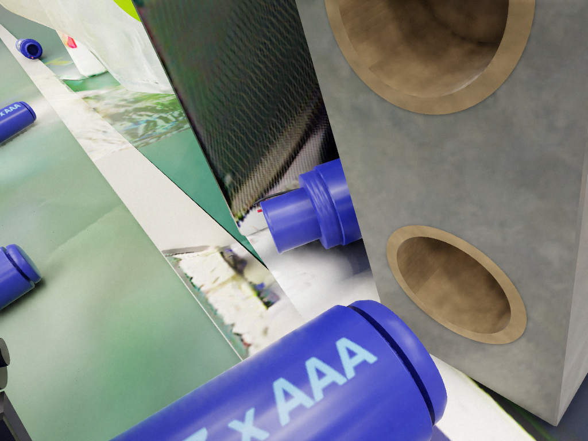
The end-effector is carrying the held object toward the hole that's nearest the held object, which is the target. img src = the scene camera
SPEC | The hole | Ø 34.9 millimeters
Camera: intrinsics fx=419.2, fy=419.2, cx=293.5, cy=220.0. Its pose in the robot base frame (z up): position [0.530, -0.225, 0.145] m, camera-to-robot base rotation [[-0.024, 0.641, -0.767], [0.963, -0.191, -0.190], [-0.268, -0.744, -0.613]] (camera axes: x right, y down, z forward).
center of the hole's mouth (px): (448, 286)
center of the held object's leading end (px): (402, 351)
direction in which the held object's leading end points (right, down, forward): [0.84, -0.46, 0.30]
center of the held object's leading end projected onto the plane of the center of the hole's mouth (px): (474, 265)

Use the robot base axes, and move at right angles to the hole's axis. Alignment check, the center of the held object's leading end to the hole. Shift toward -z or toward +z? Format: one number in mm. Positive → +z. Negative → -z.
-13.1

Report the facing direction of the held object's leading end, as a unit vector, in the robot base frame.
[-0.54, 0.84, -0.07]

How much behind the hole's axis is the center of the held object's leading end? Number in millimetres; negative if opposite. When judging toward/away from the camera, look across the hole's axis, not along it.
-15.2

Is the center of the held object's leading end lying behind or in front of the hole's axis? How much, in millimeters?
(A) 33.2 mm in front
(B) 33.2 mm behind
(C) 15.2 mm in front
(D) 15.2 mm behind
C

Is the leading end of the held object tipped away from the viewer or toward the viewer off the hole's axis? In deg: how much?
1° toward

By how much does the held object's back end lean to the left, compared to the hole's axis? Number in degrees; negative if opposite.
12

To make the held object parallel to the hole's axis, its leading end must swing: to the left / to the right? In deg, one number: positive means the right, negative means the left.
-12
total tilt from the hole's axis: 12°
